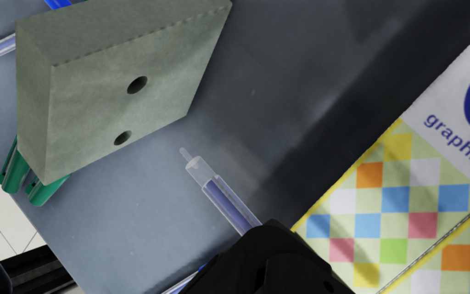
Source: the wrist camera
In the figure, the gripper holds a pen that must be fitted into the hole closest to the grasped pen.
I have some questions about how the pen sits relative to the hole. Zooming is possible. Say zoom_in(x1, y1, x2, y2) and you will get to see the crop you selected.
zoom_in(60, 50, 270, 260)
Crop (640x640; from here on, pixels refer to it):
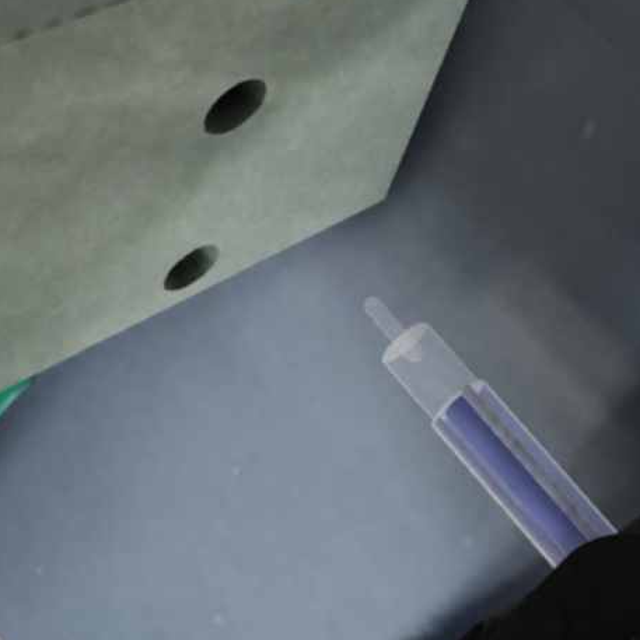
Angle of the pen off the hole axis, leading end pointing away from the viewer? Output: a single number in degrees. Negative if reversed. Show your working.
Leading end at (368, 299)
30 mm back along its center line: (516, 470)
If it were straight, that would be at (515, 471)
The difference has a component of 0.4 px toward the viewer
At about 1.33 px/mm, that's 0.4 / 1.33 = 0.3 mm
Its tail end leans asin(0.3 / 30) = 1° that way, so its leading end points away from the viewer
Answer: 1
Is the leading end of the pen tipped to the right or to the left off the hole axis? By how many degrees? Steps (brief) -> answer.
Leading end at (368, 299)
30 mm back along its center line: (516, 470)
If it were straight, that would be at (515, 471)
The difference has a component of 2.3 px to the right
At about 7.96 px/mm, that's 2.3 / 7.96 = 0.3 mm
Its tail end leans asin(0.3 / 30) = 1° that way, so its leading end points to the left
Answer: Left, 1 degree
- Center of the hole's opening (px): (235, 107)
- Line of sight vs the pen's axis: 71 degrees
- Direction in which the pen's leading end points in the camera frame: [-0.65, -0.71, 0.25]
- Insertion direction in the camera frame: [-0.65, -0.72, 0.25]
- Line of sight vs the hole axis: 63 degrees
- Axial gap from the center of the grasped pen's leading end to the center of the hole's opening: 33.5 mm
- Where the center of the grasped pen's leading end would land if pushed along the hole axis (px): (216, 122)
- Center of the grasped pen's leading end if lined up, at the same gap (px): (387, 283)
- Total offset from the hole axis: 3.4 mm
